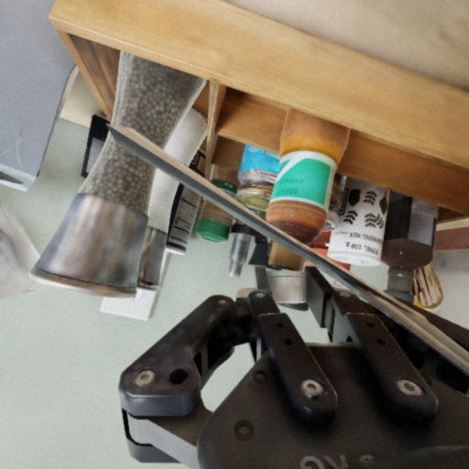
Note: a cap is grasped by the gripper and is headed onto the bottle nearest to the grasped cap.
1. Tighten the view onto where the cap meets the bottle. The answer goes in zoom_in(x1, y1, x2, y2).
zoom_in(240, 240, 340, 340)
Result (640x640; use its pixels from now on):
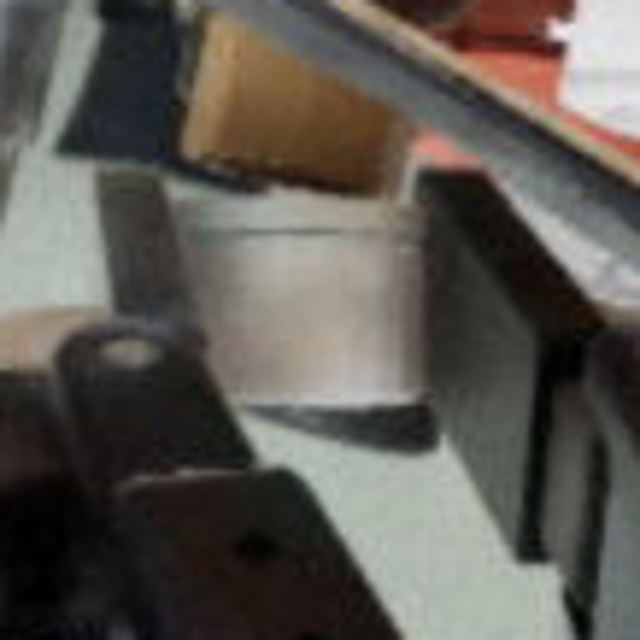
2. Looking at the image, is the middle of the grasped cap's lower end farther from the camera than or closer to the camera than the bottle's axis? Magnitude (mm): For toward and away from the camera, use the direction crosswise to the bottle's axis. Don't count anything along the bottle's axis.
Unclear from this view: somewhere between 17.0 mm closer and 9.0 mm farther. A closer look or another angle would help.
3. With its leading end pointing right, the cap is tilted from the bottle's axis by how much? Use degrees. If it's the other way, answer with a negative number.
-13
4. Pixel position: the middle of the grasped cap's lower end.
(276, 207)
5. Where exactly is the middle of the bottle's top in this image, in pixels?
(288, 178)
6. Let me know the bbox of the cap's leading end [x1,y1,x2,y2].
[132, 195, 426, 217]
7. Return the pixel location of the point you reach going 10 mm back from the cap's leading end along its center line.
(280, 305)
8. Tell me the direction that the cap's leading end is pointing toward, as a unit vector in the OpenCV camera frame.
[0.01, -0.97, 0.22]
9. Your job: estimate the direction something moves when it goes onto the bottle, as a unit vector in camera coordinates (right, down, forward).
[0.24, -0.95, 0.18]
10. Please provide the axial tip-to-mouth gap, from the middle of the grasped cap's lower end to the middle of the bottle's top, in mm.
4.6
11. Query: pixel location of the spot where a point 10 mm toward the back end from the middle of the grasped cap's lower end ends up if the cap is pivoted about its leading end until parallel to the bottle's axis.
(257, 302)
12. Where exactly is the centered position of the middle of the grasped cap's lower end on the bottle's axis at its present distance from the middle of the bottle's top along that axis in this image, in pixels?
(279, 218)
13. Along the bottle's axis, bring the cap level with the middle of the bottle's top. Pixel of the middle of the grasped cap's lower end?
(286, 164)
